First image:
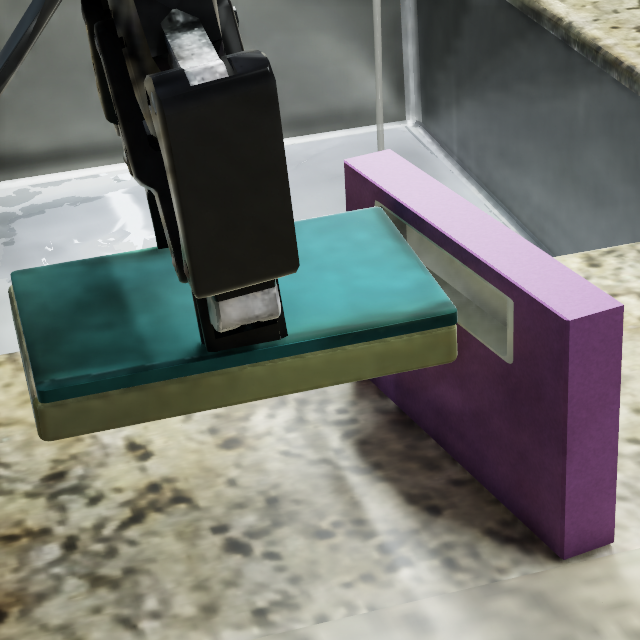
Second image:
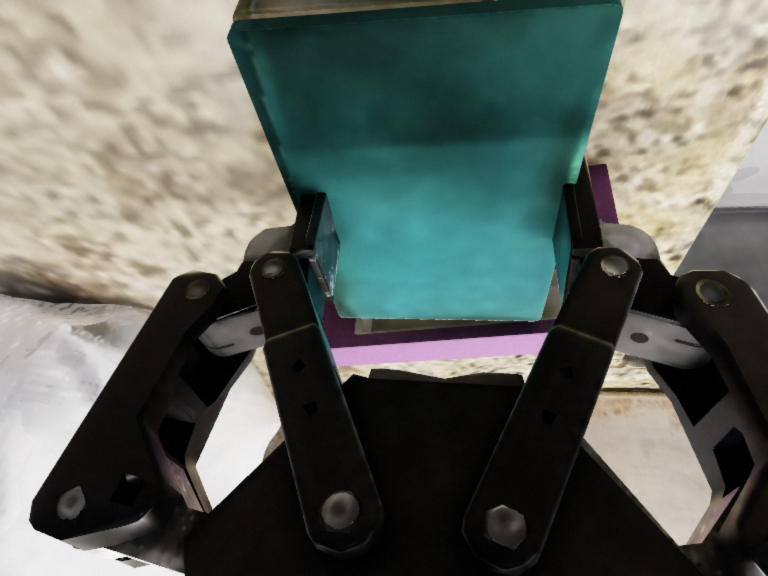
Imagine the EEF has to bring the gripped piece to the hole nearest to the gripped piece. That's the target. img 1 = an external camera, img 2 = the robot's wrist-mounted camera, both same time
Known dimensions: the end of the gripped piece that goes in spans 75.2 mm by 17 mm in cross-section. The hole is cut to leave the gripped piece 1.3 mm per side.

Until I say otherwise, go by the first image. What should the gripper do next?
Tilt the gripped piece's rear end 4° down in the image and 10° toward the camera, pivoting on its leading end. Shift the gripped piece 1.1 mm down in the image and 6.2 mm away from the camera. Then guide it straight in.
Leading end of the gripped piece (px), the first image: [417, 278]
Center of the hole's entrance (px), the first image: [438, 277]
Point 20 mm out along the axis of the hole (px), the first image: [379, 292]
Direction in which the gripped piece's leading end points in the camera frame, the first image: [0.96, -0.18, 0.20]
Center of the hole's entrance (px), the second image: [456, 302]
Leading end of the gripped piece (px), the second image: [439, 301]
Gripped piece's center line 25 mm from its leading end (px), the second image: [436, 263]
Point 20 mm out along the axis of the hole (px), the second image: [446, 276]
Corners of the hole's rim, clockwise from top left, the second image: [365, 291], [557, 270], [563, 316], [361, 332]
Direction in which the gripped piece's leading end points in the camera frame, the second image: [0.12, 0.53, 0.84]
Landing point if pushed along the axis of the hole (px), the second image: [444, 312]
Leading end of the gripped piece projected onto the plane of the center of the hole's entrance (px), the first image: [446, 271]
